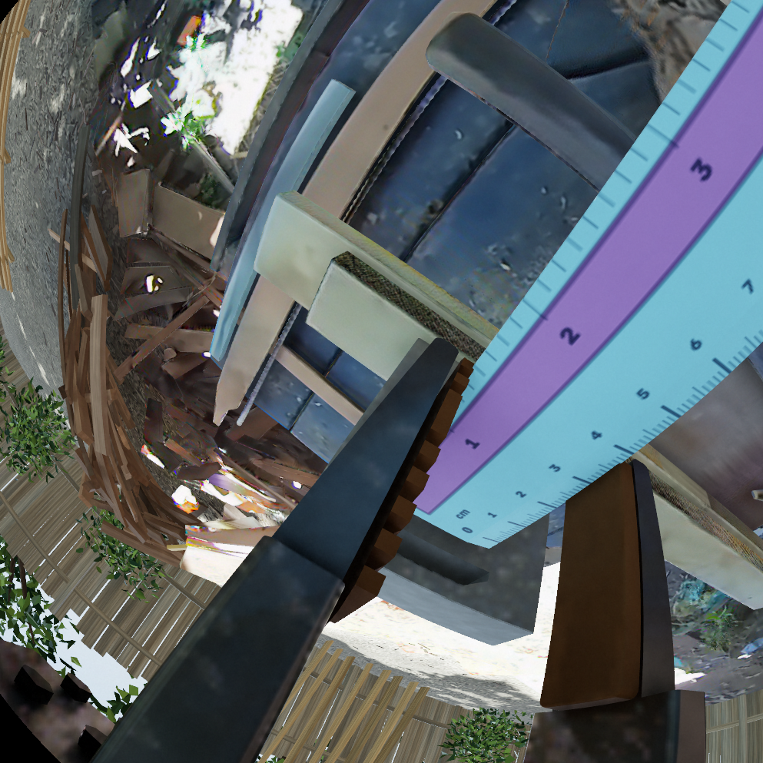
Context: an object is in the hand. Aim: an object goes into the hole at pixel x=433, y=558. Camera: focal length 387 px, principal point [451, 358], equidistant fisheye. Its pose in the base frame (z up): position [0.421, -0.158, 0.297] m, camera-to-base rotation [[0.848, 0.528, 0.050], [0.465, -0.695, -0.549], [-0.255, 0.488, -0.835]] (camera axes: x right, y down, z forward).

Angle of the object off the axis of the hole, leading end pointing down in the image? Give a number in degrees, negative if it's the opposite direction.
-2
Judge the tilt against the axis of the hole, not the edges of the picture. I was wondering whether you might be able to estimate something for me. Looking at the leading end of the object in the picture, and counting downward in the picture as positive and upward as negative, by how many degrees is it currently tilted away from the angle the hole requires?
-2°
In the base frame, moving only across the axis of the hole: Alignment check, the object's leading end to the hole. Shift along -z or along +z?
-z
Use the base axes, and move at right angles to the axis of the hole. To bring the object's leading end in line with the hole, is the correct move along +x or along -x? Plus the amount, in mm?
+x, 8.2 mm
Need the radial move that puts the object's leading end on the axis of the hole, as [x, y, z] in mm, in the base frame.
[8.2, 0.0, -1.8]
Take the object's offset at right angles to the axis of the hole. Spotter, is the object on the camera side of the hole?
Yes
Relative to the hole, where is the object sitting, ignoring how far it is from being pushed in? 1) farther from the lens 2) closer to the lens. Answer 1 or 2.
2
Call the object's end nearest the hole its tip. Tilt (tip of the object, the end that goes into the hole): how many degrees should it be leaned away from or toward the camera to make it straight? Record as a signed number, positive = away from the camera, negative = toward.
-4°
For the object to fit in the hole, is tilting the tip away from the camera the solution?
No
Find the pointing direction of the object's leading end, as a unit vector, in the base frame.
[0.00, -1.00, -0.08]
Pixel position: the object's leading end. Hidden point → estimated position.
[435, 522]
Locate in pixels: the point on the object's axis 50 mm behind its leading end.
[586, 388]
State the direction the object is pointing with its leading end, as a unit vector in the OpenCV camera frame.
[-0.44, 0.65, 0.62]
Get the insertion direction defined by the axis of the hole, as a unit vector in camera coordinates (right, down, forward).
[-0.47, 0.69, 0.55]
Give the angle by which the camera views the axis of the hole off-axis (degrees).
33°
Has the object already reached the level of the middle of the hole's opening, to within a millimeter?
no
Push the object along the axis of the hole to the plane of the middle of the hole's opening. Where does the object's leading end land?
[404, 549]
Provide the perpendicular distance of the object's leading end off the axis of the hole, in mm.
8.4 mm
